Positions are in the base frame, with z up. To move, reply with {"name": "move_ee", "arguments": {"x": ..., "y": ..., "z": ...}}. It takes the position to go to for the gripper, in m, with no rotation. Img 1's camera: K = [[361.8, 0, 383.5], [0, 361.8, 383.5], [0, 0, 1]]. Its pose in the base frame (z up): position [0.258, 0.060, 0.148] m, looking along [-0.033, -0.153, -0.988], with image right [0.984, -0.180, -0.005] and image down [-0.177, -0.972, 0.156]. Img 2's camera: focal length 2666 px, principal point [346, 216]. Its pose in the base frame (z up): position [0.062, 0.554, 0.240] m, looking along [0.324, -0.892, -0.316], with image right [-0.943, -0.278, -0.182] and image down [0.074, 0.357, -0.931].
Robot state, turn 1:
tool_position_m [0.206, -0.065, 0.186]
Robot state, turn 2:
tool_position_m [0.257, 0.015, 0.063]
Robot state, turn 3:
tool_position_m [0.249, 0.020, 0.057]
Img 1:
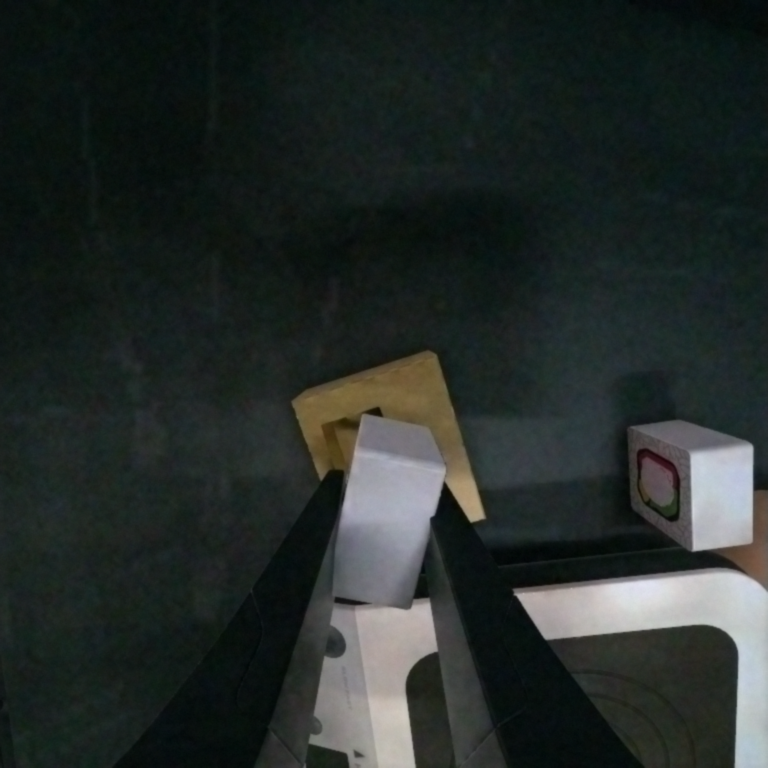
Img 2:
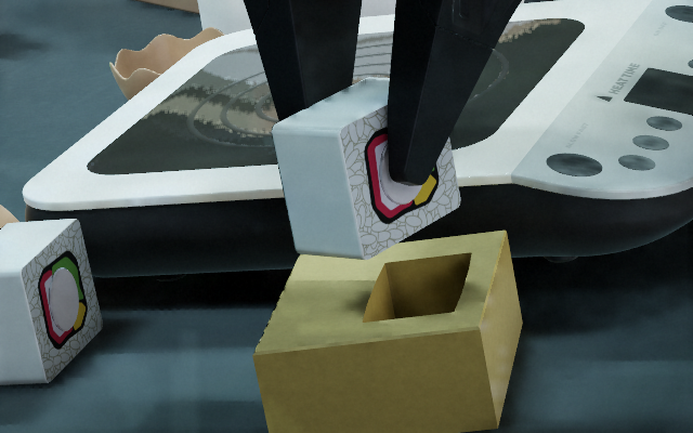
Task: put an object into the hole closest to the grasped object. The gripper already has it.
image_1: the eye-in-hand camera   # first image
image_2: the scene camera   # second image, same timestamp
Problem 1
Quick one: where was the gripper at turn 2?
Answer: [0.257, 0.015, 0.063]
